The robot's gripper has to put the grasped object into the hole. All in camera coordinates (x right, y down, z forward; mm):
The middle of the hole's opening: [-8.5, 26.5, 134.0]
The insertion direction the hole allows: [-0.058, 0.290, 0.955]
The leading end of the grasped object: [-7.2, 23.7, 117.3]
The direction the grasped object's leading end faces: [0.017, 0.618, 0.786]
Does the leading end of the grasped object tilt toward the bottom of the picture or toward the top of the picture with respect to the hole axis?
down
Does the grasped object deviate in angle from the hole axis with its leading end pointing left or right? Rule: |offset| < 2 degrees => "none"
right
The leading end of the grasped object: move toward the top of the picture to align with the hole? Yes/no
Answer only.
yes
